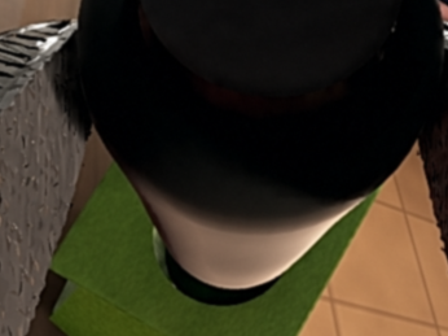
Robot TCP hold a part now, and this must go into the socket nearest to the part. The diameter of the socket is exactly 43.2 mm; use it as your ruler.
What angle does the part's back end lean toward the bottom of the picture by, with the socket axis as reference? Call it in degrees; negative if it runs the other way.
-1
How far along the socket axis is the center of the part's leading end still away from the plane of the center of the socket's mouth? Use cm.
Hard to tell from nearly end-on: about 0 to 1.9 cm. A side view would help.
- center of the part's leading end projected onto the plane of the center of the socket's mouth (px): [233, 232]
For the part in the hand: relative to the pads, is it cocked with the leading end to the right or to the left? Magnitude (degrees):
4° left
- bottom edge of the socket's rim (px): [223, 306]
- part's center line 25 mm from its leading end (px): [235, 207]
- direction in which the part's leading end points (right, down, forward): [-0.04, 0.19, 0.98]
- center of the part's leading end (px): [232, 227]
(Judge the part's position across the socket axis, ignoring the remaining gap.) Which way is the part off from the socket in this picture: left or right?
right
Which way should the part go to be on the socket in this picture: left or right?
left
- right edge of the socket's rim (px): [294, 234]
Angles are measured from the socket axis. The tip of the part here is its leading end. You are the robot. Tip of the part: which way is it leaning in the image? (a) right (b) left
b
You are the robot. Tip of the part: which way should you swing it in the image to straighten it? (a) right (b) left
a
